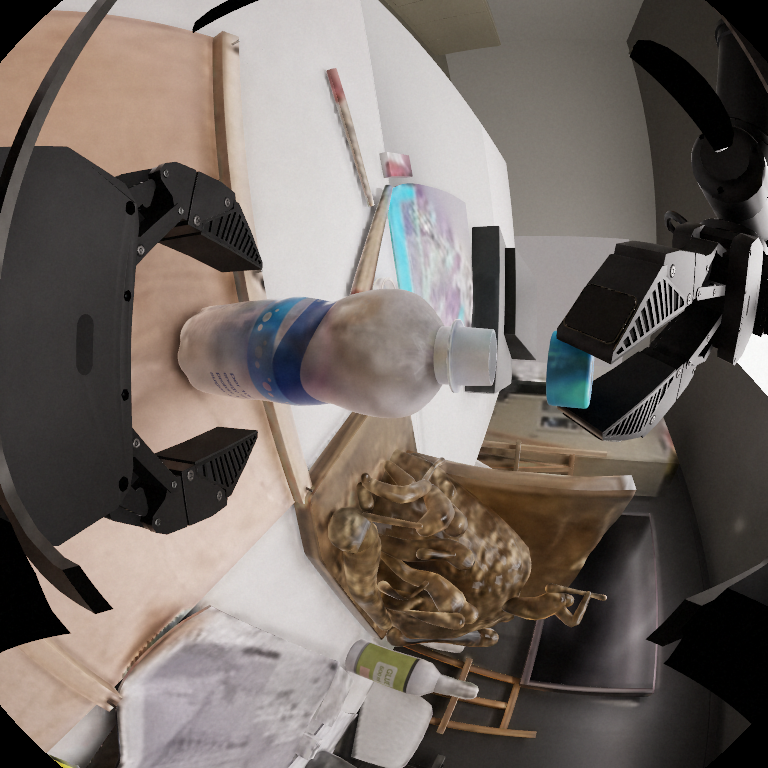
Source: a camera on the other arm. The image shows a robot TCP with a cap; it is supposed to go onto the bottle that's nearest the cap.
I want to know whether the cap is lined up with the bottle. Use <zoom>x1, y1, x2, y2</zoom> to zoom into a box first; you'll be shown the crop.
<zoom>450, 260, 630, 440</zoom>
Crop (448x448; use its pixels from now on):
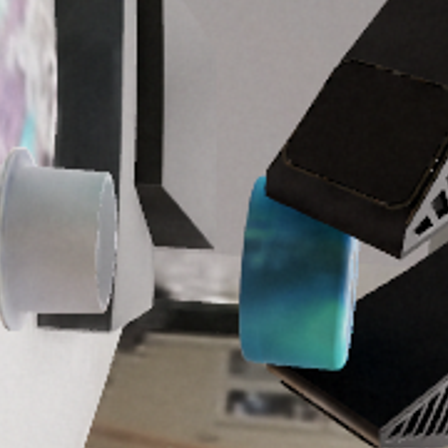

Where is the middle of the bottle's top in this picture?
[106, 243]

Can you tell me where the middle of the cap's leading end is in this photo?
[255, 268]

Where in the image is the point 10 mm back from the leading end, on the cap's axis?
[313, 273]

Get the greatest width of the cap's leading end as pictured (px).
185 px

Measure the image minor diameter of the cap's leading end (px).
28 px

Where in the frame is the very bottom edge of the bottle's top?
[103, 314]

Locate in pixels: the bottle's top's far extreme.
[116, 244]

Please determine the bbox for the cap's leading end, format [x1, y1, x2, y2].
[238, 175, 269, 360]

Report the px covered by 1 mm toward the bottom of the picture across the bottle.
5.7

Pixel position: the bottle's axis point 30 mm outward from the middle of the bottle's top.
[274, 252]

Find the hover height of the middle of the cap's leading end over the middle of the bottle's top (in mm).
26.6 mm

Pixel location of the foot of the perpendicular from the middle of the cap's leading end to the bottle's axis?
[255, 251]

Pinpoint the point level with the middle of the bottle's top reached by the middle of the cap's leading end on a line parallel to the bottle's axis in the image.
[102, 259]

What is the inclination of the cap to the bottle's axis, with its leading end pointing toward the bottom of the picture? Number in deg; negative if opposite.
-1.4

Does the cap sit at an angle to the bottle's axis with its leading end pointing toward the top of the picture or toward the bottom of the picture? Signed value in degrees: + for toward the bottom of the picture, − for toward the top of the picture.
-1.4

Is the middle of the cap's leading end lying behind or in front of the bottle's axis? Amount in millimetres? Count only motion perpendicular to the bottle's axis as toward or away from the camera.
Hard to tell from this view: somewhere between 11.0 mm in front and 3.0 mm behind. A closer look or another angle would help.

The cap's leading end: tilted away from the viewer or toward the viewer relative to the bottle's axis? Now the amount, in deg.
Away, 10.6°

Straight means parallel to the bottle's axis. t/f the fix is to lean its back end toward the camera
false
